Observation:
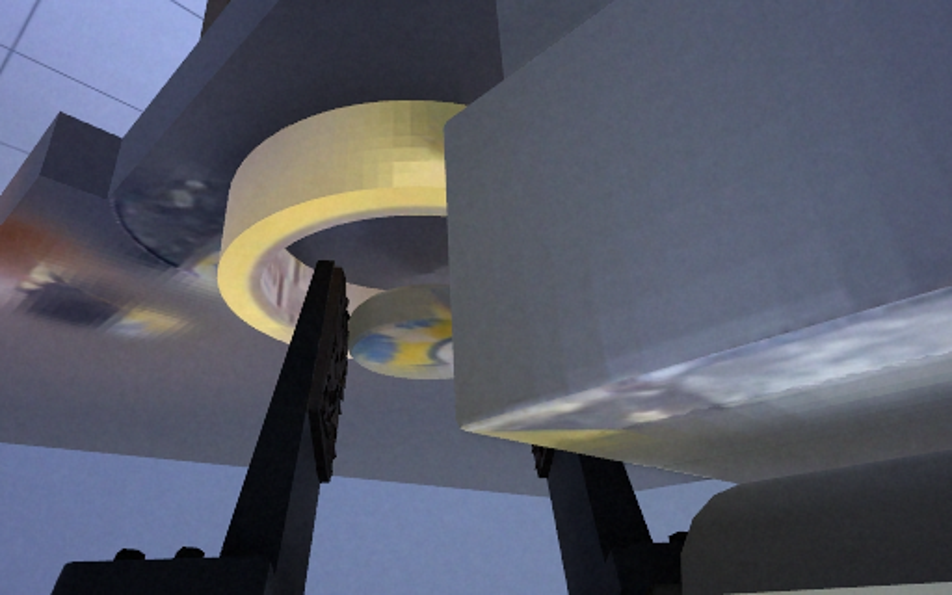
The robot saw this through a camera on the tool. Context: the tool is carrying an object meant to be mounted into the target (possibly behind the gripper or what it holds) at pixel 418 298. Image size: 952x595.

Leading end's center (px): [432, 316]
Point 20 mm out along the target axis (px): [419, 368]
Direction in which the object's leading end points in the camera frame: [-0.04, -0.90, 0.43]
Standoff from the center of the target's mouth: 4.9 mm
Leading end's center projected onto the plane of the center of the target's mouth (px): [432, 300]
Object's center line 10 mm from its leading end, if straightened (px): [433, 351]
